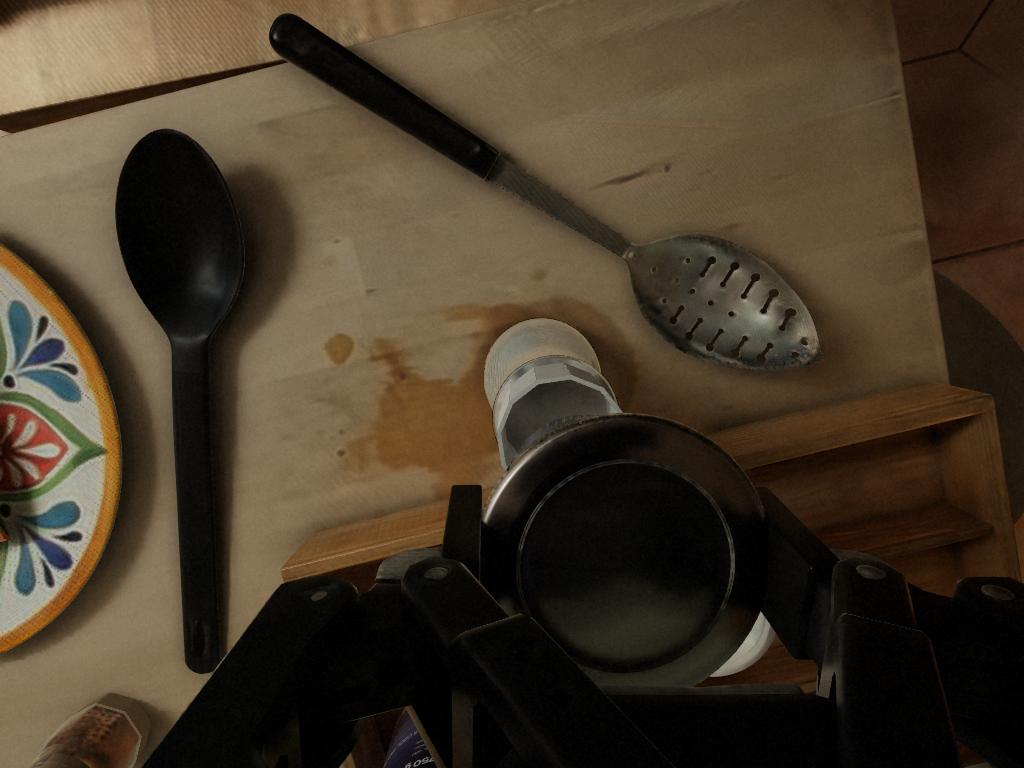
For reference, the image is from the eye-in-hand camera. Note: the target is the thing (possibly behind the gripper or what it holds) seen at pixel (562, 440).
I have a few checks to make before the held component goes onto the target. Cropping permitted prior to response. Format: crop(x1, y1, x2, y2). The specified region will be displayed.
crop(420, 310, 770, 660)
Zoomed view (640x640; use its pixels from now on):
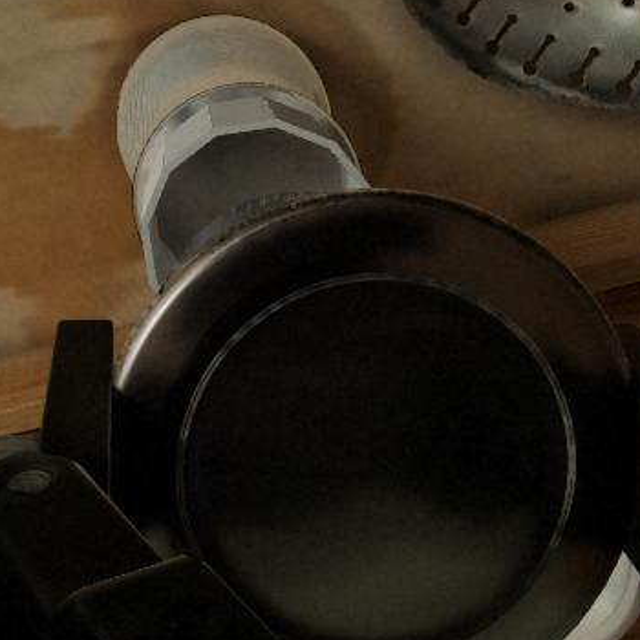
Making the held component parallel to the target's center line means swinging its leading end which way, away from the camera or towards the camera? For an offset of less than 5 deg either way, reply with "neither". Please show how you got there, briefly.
If it were straight, the held component would be seen about 18° from end-on
It's seen about 17° from end-on
Its rear end leans 18 - 17 = 1° towards the camera, so its leading end points away from the camera
So: neither
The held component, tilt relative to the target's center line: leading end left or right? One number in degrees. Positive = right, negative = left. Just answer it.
-3
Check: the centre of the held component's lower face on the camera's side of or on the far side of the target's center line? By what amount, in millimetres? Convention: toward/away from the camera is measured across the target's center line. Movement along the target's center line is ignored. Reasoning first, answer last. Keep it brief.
Leading end at (297, 333), target at (261, 238)
Gap along the axis ≈ 10.6 mm
Pushed straight on, it lands at (291, 314)
Its miss has a component of 81.9 px away from the camera
Scale that way ≈ 5.62 px/mm
Offset = 81.9 / 5.62 = 14.6 mm
So: Far side, 14.6 mm
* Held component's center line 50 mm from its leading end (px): (356, 436)
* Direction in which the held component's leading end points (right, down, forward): [-0.04, -0.10, 0.99]
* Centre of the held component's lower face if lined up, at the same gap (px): (265, 253)
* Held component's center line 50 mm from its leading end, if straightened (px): (337, 454)
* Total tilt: 4 deg
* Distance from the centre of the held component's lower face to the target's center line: 14.6 mm
